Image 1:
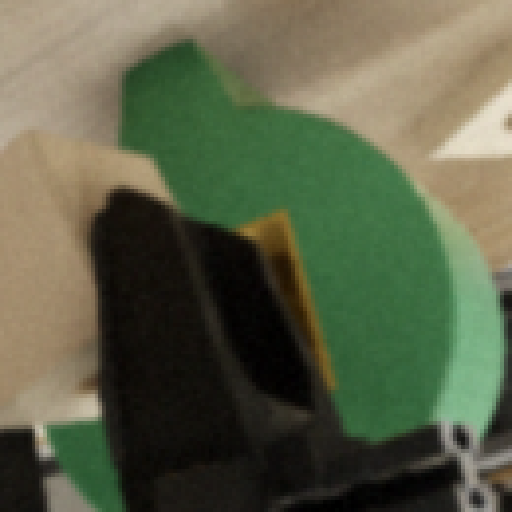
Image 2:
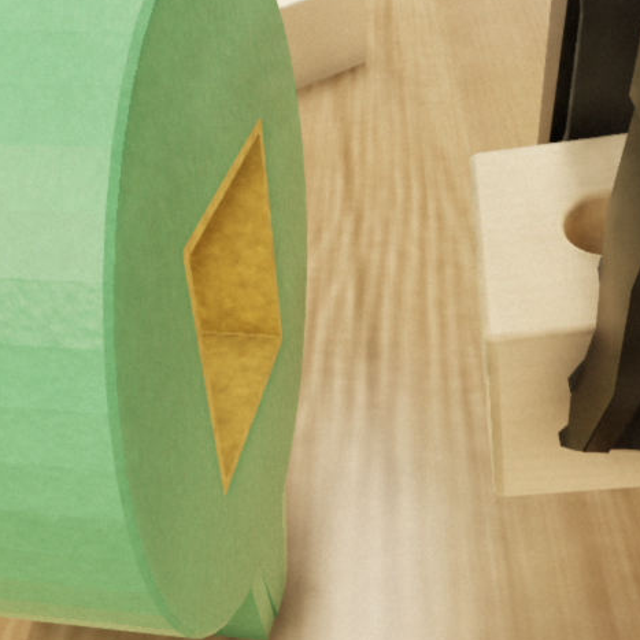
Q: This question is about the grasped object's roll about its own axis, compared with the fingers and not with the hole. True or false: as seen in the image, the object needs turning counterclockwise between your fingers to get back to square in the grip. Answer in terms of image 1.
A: False
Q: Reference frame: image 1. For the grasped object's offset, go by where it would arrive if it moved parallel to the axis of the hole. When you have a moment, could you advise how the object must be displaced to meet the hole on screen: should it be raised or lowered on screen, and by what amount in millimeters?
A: Lowered, 2 mm
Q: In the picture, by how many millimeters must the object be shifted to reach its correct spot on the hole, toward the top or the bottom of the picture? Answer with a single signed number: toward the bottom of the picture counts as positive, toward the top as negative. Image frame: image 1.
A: +2 mm
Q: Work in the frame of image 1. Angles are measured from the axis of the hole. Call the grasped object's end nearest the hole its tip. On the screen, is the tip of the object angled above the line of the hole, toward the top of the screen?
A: Yes
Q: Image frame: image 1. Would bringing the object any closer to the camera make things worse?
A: No
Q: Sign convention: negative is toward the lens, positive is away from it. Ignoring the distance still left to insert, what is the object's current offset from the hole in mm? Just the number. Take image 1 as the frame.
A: 2
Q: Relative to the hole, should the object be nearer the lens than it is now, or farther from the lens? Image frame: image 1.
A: Nearer
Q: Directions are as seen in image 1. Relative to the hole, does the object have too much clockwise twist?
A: No.
